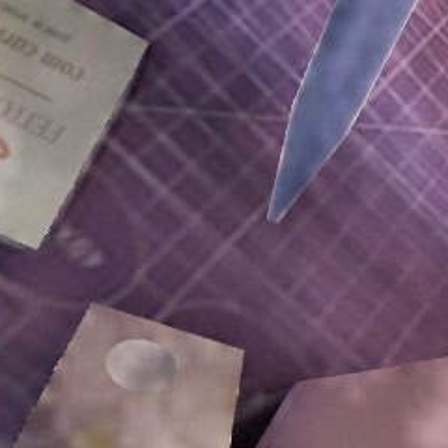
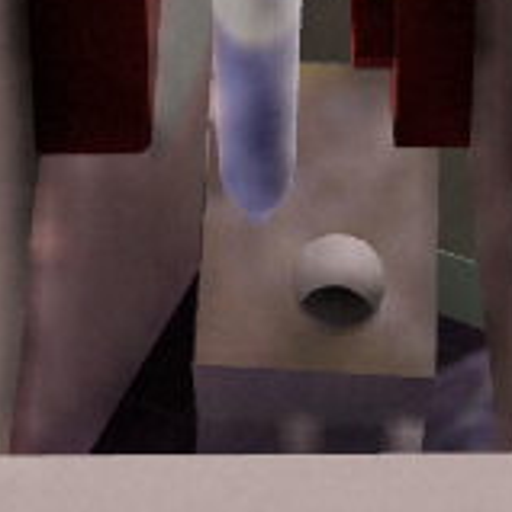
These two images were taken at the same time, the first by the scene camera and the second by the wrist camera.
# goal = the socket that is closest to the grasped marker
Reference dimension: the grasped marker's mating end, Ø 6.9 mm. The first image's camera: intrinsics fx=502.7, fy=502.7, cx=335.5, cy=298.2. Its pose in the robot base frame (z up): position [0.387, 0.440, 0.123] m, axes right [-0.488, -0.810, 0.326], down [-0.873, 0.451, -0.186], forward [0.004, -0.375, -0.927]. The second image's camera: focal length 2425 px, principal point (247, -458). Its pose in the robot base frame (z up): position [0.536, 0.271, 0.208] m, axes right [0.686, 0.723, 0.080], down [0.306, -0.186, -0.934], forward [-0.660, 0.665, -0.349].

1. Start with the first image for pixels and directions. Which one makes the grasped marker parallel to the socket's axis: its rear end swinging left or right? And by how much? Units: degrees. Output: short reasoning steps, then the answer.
Leading end at (272, 219)
20 mm back along its center line: (343, 69)
If it were straight, that would be at (344, 69)
The difference has a component of 1.0 px left
At about 9.64 px/mm, that's 1.0 / 9.64 = 0.1 mm
Its rear end leans asin(0.1 / 20) = 0° that way
Answer: 0°

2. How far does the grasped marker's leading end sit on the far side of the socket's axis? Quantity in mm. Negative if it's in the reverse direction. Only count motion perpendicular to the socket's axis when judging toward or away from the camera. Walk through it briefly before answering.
The first image: leading end at (272, 219), socket at (142, 365)
The second image: leading end at (257, 219), socket at (338, 281)
Let g be the gap along the axis, d the offset away from the first image's camera, and s the offset to the right in the first image
s ≈ 8.3 mm
In the first image it looks 21.9 mm out along the axis: 0.66 g + 0.75 d - 0.06 s = 21.9
In the second image it looks 5.2 mm out along the axis: 0.25 g - 0.97 d + 0.04 s = 5.2
Solving: g = 30.7 mm, d = 2.9 mm
Answer: 2.9

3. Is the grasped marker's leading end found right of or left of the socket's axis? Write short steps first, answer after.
Leading end at (272, 219), socket at (142, 365)
Gap along the axis ≈ 30.7 mm
Pushed straight in, it lands at (199, 370)
Its miss has a component of 54.9 px right
Scale that way ≈ 6.6 px/mm
Offset = 54.9 / 6.6 = 8.3 mm
Answer: Right
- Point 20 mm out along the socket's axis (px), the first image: (179, 267)
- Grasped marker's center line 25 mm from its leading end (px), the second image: (256, 136)
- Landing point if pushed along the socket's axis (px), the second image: (259, 298)

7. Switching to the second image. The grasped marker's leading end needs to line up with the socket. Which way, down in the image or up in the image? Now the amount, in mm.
1.8 mm up

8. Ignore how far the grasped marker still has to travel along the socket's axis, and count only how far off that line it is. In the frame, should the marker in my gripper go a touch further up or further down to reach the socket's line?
up
